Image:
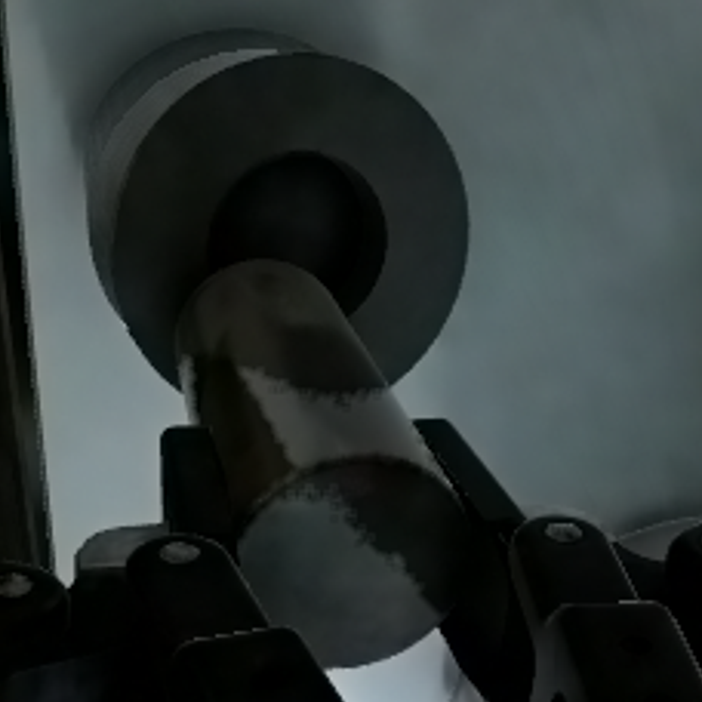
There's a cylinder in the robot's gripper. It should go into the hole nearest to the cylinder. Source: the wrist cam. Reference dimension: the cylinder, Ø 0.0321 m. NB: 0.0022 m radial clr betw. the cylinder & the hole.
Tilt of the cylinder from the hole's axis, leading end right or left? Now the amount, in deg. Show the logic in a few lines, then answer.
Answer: Leading end at (258, 339)
50 mm back along its center line: (306, 458)
If it were straight, that would be at (349, 427)
The difference has a component of 39.5 px left
At about 6.35 px/mm, that's 39.5 / 6.35 = 6.2 mm
Its rear end leans asin(6.2 / 50) = 7° that way, so its leading end points right
Final answer: Right, 7°
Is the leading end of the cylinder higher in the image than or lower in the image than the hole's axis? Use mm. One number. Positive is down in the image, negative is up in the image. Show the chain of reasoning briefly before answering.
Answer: Leading end at (258, 339), hole at (299, 244)
Gap along the axis ≈ 5.3 mm
Pushed straight in, it lands at (251, 332)
Its miss has a component of 86.3 px down in the image
Scale that way ≈ 5.07 px/mm
Offset = 86.3 / 5.07 = 17.0 mm
Final answer: 17.0
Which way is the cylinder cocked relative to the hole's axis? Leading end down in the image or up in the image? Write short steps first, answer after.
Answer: Leading end at (258, 339)
50 mm back along its center line: (306, 458)
If it were straight, that would be at (349, 427)
The difference has a component of 29.8 px down in the image
At about 6.32 px/mm, that's 29.8 / 6.32 = 4.7 mm
Its rear end leans asin(4.7 / 50) = 5° that way, so its leading end points up in the image
Final answer: Up
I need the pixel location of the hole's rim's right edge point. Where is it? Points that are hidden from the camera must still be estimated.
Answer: (387, 243)
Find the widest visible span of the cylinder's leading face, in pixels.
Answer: 169 px
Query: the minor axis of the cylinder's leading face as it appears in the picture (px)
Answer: 156 px
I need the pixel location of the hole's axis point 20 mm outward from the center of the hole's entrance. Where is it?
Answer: (334, 265)
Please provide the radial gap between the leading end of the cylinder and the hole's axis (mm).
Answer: 19.3 mm
